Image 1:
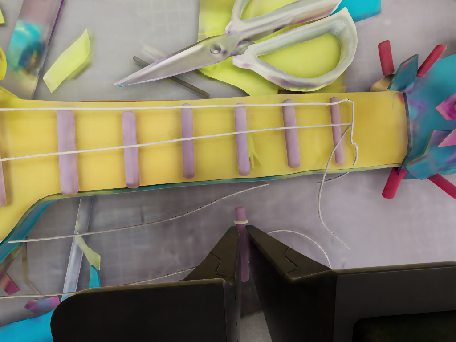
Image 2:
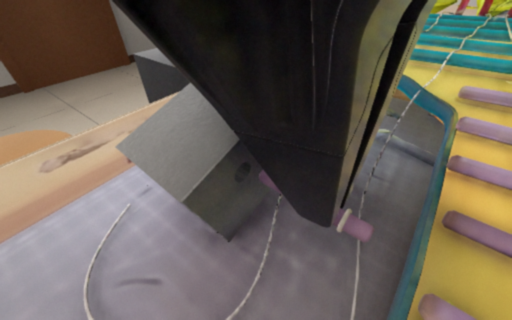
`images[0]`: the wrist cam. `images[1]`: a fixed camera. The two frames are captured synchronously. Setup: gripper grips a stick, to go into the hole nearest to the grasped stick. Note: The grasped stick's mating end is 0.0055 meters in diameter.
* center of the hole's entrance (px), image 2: (242, 172)
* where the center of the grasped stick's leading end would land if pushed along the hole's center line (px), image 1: (244, 287)
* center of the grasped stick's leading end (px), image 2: (262, 174)

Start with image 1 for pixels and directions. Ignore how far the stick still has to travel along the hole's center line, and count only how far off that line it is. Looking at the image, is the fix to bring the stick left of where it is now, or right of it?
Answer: The fix is to bring it right.

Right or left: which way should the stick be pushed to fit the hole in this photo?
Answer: It should be pushed to the right.
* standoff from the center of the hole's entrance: 4 mm
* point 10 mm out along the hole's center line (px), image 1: (255, 270)
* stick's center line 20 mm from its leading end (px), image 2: (309, 200)
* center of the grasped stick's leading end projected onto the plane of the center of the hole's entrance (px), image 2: (253, 169)
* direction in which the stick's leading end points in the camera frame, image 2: [-0.77, -0.41, 0.49]

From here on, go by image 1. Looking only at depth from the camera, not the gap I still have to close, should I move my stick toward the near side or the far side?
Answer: Toward the near side.
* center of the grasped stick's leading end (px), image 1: (244, 279)

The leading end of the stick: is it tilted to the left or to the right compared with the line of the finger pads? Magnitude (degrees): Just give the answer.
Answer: 0.0°
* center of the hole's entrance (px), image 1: (256, 289)

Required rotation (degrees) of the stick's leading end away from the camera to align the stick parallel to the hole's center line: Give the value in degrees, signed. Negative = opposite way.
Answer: -0.8

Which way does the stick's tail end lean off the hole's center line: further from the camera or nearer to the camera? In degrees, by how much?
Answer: 0.8° nearer
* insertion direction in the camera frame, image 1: [0.06, 1.00, -0.04]
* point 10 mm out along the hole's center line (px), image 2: (264, 185)
